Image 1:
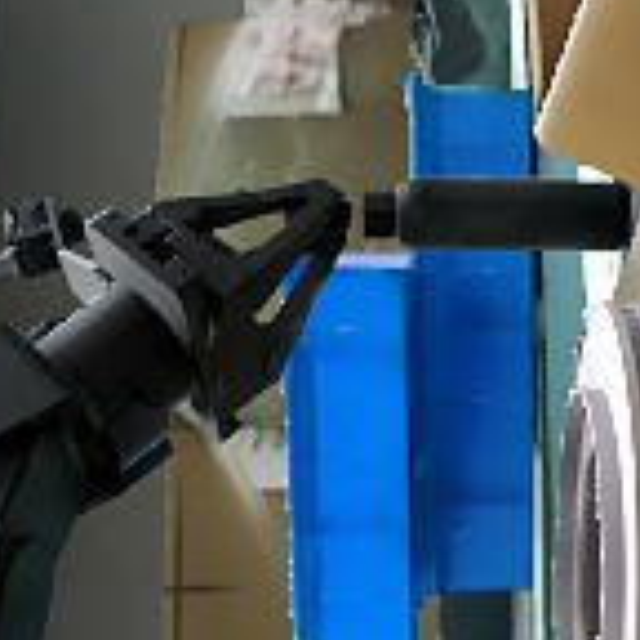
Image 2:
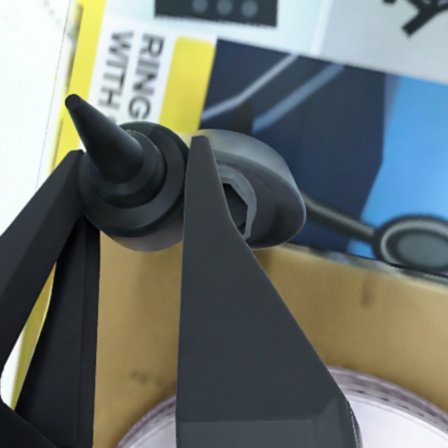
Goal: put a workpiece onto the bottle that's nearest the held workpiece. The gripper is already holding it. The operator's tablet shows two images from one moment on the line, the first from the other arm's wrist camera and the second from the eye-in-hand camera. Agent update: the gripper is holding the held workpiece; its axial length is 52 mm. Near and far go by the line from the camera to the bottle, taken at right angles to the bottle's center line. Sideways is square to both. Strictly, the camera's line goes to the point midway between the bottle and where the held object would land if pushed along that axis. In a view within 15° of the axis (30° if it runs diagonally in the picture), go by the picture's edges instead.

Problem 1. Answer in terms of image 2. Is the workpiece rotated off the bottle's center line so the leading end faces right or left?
Right

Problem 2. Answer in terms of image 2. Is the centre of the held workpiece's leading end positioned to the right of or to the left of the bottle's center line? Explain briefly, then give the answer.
Leading end at (150,197), bottle at (212,215)
Gap along the axis ≈ 11.3 mm
Pushed straight on, it lands at (157,189)
Its miss has a component of 55.1 px left
Scale that way ≈ 4.0 px/mm
Offset = 55.1 / 4.0 = 13.8 mm
Answer: Left

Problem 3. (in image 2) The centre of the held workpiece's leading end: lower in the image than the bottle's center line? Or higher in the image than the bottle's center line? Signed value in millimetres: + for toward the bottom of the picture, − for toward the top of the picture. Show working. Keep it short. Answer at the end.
Leading end at (150,197), bottle at (212,215)
Gap along the axis ≈ 11.3 mm
Pushed straight on, it lands at (157,189)
Its miss has a component of 24.7 px toward the top of the picture
Scale that way ≈ 3.95 px/mm
Offset = 24.7 / 3.95 = 6.3 mm
Answer: -6.3

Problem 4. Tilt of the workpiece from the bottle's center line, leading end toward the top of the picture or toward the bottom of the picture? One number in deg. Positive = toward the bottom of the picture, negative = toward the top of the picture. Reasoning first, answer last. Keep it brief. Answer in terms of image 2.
Leading end at (150,197)
50 mm back along its center line: (77,107)
If it were straight, that would be at (96,254)
The difference has a component of 141.1 px toward the top of the picture
At about 6.31 px/mm, that's 141.1 / 6.31 = 22.4 mm
Its tail end leans asin(22.4 / 50) = 27° that way, so its leading end points toward the bottom of the picture
Answer: 27
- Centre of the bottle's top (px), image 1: (363,215)
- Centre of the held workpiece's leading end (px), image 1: (339,223)
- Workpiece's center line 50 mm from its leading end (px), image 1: (241,193)
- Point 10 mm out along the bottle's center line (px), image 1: (340,215)
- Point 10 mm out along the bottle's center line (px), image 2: (209,224)
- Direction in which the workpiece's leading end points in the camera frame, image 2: [0.22, 0.33, 0.92]
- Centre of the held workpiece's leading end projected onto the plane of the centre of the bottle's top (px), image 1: (365,222)

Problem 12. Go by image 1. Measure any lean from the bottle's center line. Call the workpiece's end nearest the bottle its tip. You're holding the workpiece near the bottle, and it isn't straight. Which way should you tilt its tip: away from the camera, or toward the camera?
away

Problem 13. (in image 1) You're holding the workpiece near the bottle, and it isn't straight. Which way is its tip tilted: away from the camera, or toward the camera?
toward
